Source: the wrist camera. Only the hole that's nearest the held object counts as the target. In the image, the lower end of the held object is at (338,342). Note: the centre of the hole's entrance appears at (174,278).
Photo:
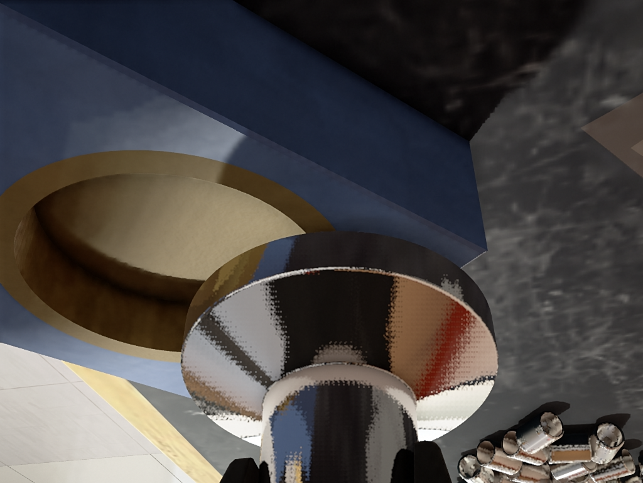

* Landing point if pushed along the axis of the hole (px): (337,267)
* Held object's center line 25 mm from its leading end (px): (339,465)
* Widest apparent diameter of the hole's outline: 314 px
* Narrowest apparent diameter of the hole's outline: 175 px
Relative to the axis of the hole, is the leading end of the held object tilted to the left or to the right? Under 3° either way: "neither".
neither
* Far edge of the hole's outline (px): (179,352)
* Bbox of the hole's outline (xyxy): [13, 173, 325, 352]
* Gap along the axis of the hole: 17.0 mm
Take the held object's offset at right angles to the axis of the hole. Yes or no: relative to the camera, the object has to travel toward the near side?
No
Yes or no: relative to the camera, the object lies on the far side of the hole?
No
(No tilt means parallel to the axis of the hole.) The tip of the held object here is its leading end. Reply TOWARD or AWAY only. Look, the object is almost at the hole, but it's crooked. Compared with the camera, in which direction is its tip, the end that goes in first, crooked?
AWAY
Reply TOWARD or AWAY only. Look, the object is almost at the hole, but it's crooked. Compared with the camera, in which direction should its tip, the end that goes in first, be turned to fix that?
TOWARD
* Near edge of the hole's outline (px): (166,173)
